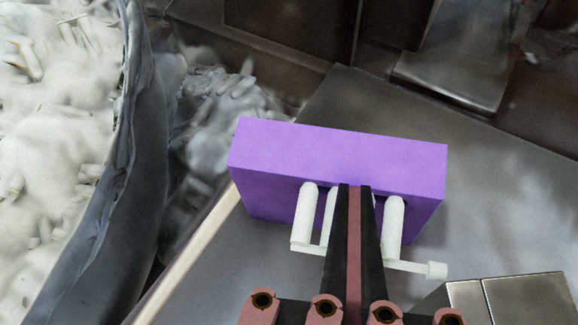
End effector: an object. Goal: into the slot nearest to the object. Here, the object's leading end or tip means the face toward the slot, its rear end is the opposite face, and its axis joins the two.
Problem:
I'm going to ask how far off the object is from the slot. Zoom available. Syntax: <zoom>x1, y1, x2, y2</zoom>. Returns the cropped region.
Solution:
<zoom>250, 100, 470, 320</zoom>
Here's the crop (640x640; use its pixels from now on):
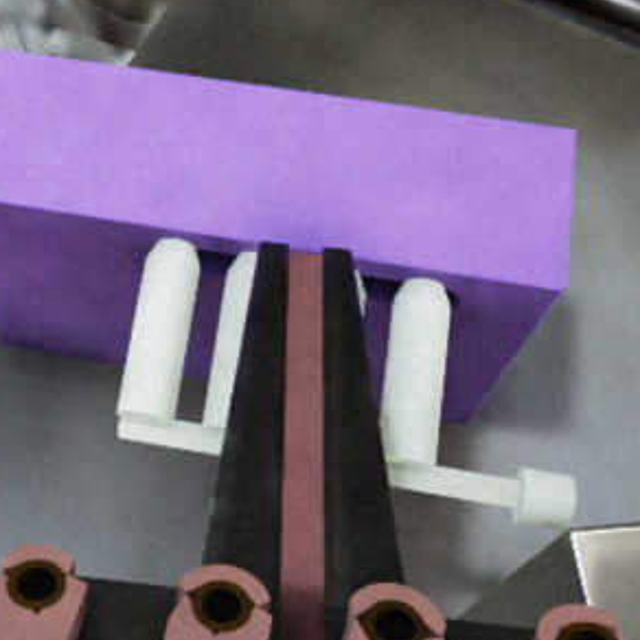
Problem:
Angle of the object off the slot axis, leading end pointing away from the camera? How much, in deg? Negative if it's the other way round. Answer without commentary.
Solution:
-3
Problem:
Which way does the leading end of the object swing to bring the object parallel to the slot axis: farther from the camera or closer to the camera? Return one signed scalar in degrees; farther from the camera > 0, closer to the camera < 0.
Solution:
3
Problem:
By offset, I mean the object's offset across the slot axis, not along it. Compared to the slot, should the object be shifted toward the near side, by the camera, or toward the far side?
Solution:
Toward the far side, 6.6 mm.
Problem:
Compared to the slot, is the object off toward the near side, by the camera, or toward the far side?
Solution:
Toward the near side, 6.6 mm.
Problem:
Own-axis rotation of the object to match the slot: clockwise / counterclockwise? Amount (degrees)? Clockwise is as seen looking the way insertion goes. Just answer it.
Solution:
1° counterclockwise
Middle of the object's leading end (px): (298, 265)
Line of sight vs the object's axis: 71°
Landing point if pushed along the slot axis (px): (299, 261)
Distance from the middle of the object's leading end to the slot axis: 6.8 mm
